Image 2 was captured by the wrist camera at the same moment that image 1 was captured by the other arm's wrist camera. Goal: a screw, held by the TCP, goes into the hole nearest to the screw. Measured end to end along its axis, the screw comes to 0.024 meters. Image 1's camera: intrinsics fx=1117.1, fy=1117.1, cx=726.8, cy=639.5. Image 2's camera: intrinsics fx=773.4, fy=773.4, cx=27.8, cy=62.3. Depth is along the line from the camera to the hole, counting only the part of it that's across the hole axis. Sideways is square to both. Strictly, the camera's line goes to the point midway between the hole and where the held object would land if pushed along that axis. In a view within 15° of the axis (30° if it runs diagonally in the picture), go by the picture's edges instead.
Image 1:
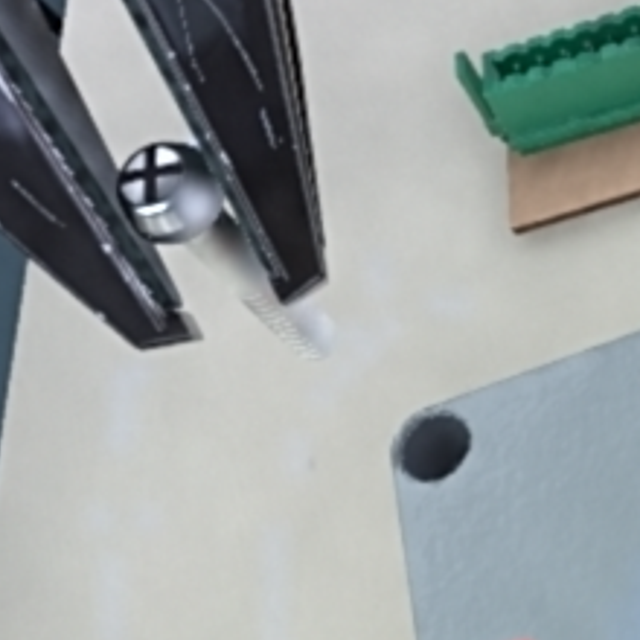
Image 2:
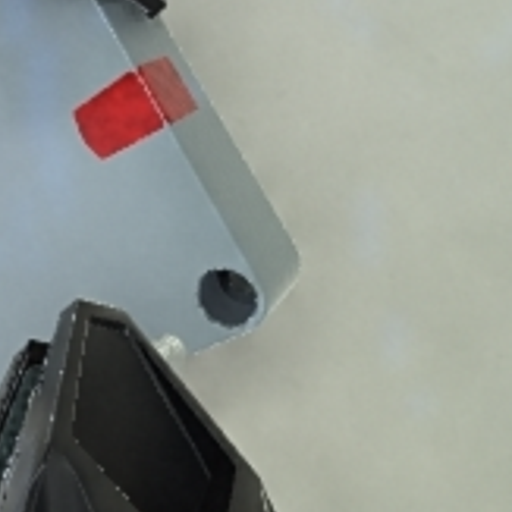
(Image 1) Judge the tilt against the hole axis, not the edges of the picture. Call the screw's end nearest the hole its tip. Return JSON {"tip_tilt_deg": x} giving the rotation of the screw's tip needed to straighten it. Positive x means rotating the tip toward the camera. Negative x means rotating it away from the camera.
{"tip_tilt_deg": 9}
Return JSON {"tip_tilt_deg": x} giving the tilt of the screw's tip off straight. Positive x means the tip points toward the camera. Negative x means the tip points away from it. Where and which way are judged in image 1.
{"tip_tilt_deg": -9}
